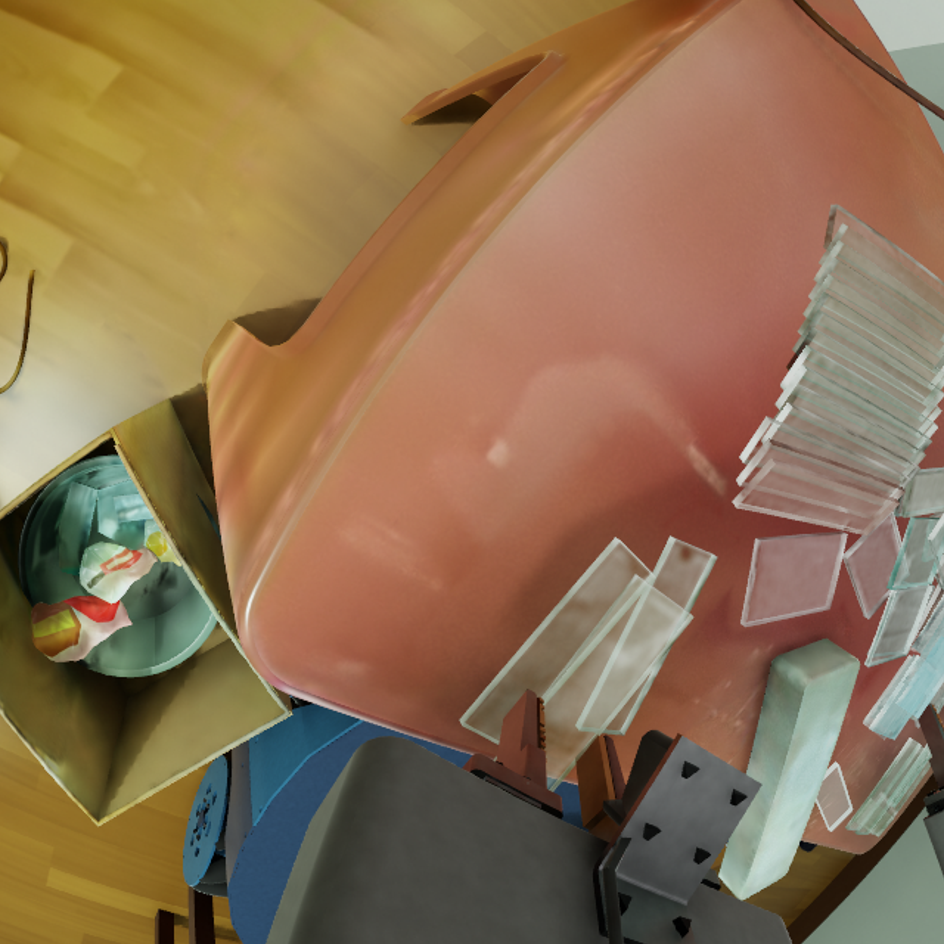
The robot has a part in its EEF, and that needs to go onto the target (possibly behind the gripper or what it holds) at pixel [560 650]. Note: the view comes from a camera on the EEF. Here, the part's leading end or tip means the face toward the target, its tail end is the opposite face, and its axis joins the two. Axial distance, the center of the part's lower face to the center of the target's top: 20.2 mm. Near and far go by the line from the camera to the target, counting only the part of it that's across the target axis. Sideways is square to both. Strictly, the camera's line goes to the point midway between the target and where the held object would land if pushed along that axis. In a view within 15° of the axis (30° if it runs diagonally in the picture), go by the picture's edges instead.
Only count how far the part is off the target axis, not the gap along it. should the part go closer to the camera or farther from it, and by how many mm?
closer to the camera, 6.9 mm
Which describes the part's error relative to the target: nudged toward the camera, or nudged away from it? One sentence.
It's nudged away from the camera.
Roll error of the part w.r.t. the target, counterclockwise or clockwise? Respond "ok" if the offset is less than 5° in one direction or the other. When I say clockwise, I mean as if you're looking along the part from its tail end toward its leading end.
Counterclockwise
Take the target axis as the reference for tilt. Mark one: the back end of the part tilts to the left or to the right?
left
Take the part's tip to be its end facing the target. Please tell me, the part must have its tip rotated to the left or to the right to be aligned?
To the left.
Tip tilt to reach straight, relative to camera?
18.4° toward the camera.
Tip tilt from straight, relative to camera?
18.4° away from the camera.
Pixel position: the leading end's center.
(585, 695)
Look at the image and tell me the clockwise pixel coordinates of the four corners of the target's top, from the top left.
(620, 539), (657, 576), (507, 749), (461, 725)
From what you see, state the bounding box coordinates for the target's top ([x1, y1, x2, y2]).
[461, 539, 657, 749]
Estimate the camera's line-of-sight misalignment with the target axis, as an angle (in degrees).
40.0°
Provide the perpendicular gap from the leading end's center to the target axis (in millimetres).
8.0 mm
